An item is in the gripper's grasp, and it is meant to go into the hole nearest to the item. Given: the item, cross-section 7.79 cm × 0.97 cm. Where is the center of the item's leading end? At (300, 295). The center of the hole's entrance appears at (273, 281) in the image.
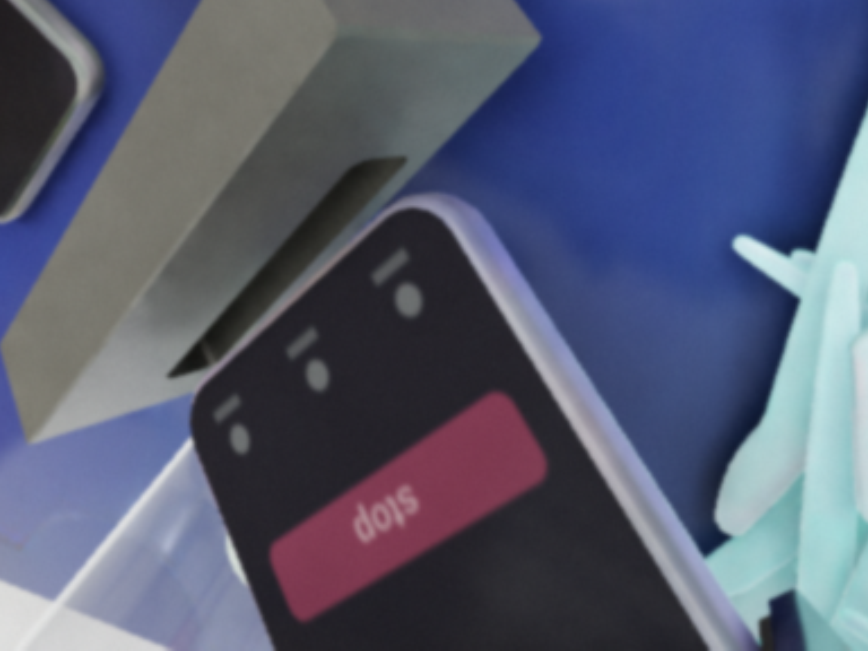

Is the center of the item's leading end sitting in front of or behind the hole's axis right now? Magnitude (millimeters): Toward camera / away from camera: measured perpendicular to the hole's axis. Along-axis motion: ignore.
12 mm in front

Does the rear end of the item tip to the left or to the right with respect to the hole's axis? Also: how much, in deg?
1° right

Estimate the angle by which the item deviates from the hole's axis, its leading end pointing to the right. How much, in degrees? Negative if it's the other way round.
-1

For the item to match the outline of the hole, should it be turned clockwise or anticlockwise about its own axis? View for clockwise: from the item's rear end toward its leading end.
anticlockwise

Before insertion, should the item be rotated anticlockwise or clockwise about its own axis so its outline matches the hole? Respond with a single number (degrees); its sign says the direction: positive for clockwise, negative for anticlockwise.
-8

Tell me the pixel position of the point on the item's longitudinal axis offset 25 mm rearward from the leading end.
(364, 424)

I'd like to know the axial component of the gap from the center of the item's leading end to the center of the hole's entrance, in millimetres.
9

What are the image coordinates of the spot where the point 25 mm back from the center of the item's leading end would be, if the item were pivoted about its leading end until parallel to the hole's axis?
(362, 425)

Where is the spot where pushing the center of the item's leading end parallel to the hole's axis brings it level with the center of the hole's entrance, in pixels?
(280, 254)
